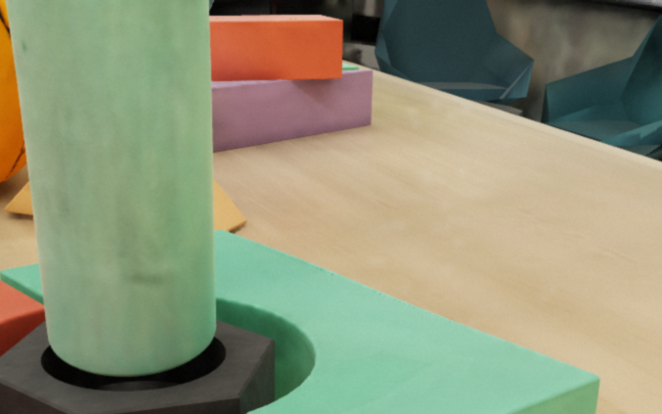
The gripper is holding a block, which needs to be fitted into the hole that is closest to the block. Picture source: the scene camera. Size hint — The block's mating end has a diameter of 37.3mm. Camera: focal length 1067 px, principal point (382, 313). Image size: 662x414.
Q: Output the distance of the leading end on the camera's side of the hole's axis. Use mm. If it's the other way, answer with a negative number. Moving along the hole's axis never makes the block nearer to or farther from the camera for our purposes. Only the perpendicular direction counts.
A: 1
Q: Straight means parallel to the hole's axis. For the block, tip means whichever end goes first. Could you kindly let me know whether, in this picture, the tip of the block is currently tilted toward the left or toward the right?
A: The tip is tilted toward the right.
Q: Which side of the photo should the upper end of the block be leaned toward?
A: The right.
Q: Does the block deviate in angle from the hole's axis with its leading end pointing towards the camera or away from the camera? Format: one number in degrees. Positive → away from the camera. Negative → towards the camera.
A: 12
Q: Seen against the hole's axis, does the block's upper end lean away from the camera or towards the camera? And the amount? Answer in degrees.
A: towards, 12°
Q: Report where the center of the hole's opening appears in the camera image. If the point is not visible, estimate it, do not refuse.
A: (135, 353)
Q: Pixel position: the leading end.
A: (133, 332)
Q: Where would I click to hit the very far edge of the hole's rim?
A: (133, 322)
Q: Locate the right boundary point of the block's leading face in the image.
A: (216, 326)
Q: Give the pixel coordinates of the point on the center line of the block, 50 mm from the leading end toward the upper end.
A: (118, 125)
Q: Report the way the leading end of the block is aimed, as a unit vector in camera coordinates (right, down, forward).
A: [-0.06, 0.85, 0.53]
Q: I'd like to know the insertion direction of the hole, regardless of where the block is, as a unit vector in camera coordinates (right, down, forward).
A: [-0.04, 0.94, 0.34]
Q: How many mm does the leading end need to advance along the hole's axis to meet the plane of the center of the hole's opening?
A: 6 mm
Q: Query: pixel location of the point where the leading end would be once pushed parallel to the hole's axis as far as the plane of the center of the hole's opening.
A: (134, 354)
